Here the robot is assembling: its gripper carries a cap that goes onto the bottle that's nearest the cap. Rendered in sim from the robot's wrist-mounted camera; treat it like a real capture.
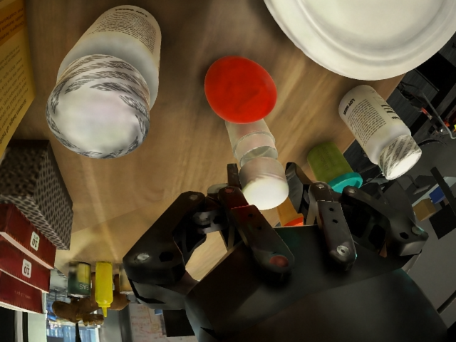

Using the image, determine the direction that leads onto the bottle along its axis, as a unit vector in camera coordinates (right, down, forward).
[-0.20, -0.79, 0.59]
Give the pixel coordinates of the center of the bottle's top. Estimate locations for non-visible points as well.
(258, 160)
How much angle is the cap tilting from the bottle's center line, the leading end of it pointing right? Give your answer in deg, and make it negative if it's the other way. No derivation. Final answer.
+5
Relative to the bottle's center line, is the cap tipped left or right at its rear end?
Left
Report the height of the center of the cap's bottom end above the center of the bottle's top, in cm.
1.05 cm
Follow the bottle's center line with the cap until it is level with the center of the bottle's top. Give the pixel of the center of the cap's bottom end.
(257, 163)
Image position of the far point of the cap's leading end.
(265, 189)
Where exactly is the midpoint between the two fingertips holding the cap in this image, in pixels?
(260, 173)
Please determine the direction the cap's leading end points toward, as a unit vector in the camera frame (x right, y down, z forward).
[-0.06, -0.68, 0.73]
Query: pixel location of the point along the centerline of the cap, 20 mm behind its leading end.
(265, 195)
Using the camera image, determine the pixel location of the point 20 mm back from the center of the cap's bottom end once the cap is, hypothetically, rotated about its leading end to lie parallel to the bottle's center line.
(269, 198)
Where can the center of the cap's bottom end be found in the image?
(261, 174)
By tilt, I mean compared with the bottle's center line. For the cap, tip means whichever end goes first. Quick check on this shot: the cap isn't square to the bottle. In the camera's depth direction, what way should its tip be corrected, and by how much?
Toward the camera, 12°
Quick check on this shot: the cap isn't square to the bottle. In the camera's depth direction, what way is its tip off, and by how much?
Away from the camera, 12°
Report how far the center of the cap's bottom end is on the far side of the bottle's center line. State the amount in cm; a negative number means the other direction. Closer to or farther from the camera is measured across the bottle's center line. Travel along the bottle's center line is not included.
+0.29
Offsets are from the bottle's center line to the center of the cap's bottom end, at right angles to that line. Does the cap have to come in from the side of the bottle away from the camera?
Yes
